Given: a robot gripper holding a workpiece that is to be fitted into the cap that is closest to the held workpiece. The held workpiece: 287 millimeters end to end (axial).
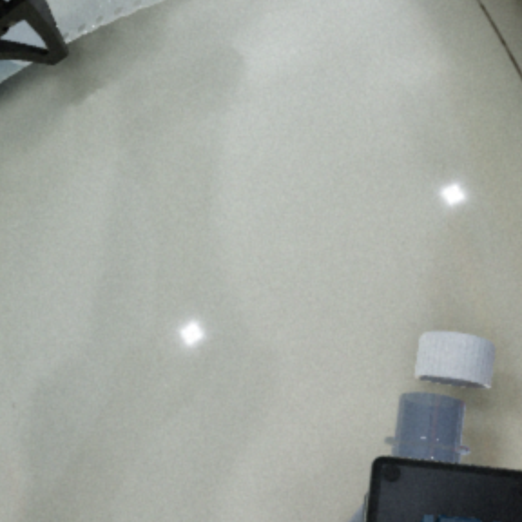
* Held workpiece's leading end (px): [432, 400]
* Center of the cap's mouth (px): [452, 381]
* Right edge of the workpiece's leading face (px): [465, 404]
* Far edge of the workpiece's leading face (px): [432, 406]
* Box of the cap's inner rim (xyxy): [417, 375, 487, 387]
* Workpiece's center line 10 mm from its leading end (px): [429, 426]
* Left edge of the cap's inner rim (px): [417, 377]
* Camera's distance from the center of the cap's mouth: 18.8 cm
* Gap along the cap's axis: 9 mm
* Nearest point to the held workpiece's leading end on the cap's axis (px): [449, 403]
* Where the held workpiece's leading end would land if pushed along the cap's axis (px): [435, 377]
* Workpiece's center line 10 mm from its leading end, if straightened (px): [428, 426]
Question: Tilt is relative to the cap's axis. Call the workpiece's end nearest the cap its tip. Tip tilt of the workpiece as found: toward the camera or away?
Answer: As found, the tip is tilted 9° away from the camera.
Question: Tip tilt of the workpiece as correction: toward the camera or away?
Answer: As correction, the tip should be tilted 9° toward the camera.
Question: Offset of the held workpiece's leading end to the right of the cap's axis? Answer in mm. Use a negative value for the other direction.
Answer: -7
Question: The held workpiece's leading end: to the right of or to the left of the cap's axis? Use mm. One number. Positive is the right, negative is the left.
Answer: -7
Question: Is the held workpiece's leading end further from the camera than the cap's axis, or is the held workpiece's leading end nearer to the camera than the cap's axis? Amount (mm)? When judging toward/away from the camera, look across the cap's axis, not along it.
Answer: Hard to tell from this view: somewhere between 24 mm nearer and 5 mm further. I'd look again from closer, or from another side.
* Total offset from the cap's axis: 10 mm
